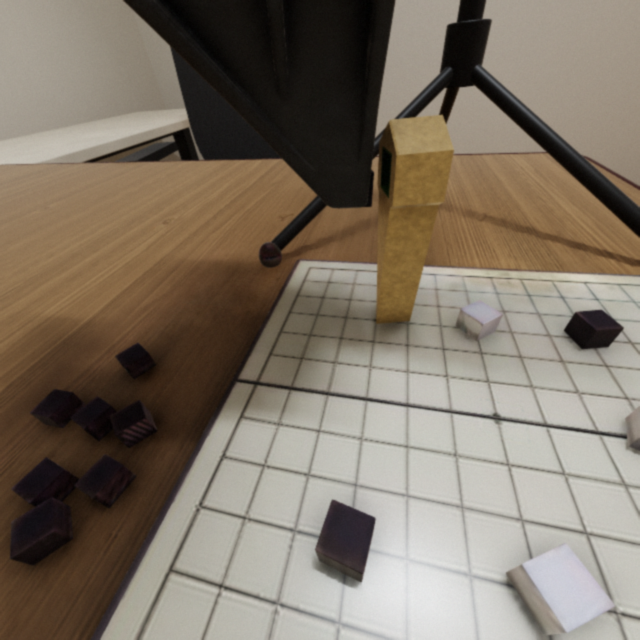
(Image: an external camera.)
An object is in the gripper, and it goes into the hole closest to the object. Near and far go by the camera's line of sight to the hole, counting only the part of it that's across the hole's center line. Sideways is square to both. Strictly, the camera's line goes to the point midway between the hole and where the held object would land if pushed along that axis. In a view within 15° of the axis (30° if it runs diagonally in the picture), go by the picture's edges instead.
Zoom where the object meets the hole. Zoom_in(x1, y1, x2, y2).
zoom_in(320, 120, 450, 250)
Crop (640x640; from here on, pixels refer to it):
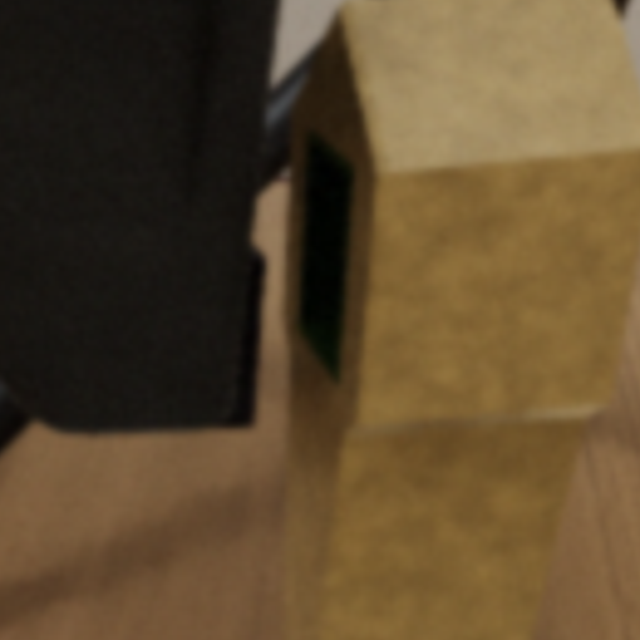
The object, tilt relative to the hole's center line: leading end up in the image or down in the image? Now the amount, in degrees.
down, 2°
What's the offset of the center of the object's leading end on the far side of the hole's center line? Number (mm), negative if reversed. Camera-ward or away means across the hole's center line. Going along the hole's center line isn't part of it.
3.3
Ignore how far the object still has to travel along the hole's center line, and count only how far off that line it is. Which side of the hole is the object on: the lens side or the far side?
the far side
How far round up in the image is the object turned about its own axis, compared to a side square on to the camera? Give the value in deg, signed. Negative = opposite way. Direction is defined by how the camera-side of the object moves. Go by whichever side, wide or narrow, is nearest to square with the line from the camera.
-15
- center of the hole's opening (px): (323, 255)
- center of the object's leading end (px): (246, 322)
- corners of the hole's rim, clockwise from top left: (309, 140), (351, 177), (337, 372), (299, 321)
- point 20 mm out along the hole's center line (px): (11, 284)
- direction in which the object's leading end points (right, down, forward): [1.00, -0.06, 0.01]
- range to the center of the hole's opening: 10.5 cm
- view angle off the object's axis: 80°
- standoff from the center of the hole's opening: 4.4 mm
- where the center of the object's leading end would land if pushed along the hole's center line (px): (311, 316)
